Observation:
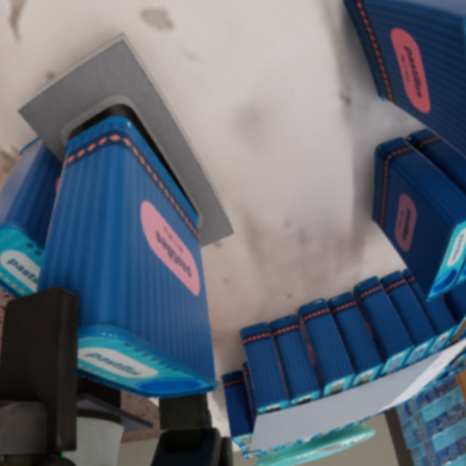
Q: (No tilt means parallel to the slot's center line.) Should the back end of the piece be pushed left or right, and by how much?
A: Right, 1.8°
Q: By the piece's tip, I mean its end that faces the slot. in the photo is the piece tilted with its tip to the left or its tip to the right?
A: right
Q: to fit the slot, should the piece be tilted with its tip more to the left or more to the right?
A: left
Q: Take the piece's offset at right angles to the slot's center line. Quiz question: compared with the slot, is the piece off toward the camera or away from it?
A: Toward it
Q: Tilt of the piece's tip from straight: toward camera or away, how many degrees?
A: Toward, 9.8°
